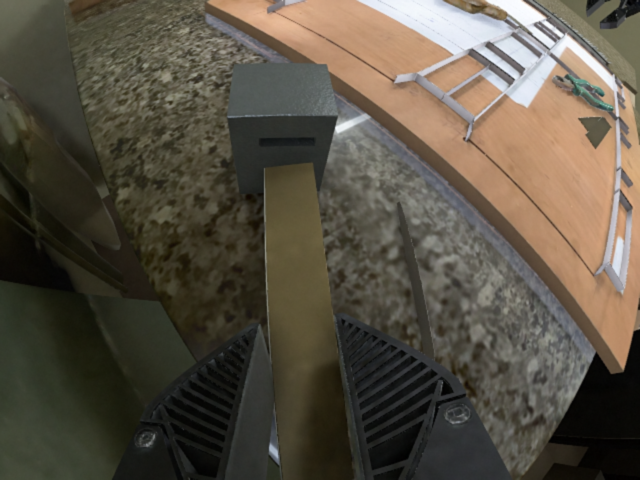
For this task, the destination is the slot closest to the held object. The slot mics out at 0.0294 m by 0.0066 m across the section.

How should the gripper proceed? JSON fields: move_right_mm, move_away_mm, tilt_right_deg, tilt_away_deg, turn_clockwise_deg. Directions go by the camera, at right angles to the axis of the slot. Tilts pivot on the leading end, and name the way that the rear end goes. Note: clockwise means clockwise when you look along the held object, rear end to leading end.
{"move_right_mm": 0.2, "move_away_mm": -0.4, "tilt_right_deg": 0, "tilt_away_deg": 8, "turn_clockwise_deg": 8}
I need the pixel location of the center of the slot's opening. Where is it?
[287, 141]
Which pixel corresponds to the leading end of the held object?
[288, 165]
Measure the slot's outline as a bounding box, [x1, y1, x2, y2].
[258, 137, 316, 146]
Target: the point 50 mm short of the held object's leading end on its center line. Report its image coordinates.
[294, 257]
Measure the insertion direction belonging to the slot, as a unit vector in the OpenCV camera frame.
[-0.11, -0.92, 0.38]
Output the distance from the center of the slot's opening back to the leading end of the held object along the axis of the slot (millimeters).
15 mm
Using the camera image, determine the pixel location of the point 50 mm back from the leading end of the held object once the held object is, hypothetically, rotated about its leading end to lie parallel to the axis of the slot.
[296, 263]
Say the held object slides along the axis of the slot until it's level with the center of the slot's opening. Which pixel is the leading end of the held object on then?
[286, 142]
